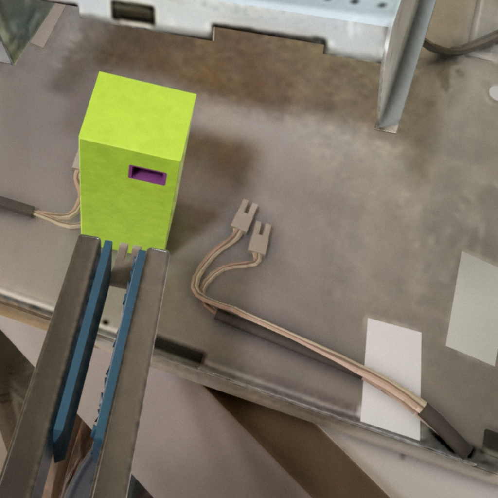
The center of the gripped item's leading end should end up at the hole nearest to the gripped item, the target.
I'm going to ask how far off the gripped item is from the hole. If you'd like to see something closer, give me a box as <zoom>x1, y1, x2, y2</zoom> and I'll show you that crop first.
<zoom>70, 140, 240, 310</zoom>
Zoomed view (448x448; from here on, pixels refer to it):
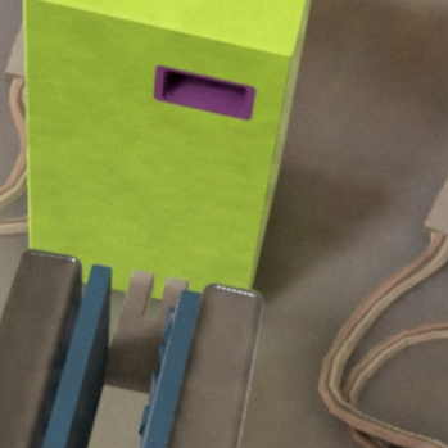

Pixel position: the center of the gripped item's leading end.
(160, 281)

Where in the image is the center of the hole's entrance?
(204, 93)

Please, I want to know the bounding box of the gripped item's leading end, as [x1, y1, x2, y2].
[132, 268, 189, 294]

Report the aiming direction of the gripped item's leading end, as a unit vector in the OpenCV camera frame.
[0.15, -0.84, 0.52]

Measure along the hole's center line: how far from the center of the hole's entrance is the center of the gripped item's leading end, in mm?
24 mm

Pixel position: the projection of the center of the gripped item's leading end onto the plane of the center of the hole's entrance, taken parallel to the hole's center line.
(206, 104)

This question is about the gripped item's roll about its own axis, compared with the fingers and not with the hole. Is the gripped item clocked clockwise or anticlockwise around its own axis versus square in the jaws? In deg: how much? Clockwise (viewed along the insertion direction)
0 degrees

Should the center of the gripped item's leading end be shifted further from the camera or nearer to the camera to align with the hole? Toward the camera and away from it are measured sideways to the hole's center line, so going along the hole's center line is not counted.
nearer

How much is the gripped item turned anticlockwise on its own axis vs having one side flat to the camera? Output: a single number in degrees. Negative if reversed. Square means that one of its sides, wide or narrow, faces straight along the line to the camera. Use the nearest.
6
